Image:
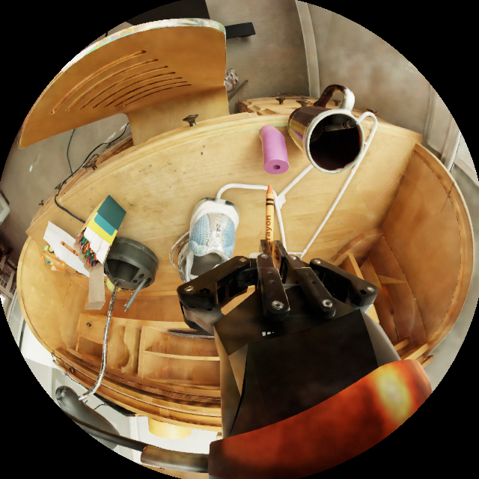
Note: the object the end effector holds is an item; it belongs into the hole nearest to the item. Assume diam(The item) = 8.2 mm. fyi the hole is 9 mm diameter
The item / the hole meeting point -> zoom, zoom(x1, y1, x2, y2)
zoom(220, 130, 320, 230)
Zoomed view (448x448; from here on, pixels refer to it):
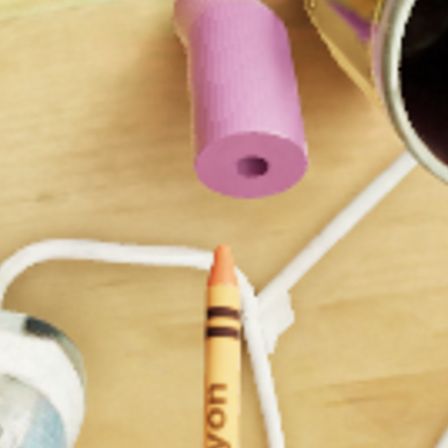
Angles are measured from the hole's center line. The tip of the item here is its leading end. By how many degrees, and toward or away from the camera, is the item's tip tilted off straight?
11 degrees, toward the camera.
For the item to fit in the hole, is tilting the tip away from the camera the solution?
Yes
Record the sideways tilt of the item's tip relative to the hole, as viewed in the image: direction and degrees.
Right, 3°
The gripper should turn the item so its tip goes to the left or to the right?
So the tip goes to the left.
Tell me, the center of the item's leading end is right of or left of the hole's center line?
left
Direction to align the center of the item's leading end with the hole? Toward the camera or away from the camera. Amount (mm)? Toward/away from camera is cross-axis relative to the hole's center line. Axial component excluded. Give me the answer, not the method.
toward, 0.7 mm
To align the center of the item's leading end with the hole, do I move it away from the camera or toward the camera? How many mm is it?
toward, 0.7 mm
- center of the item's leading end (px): [222, 245]
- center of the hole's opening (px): [251, 167]
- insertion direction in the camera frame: [0.02, -0.98, 0.22]
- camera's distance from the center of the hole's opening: 19.8 cm
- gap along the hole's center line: 22.7 mm
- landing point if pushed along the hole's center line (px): [217, 170]
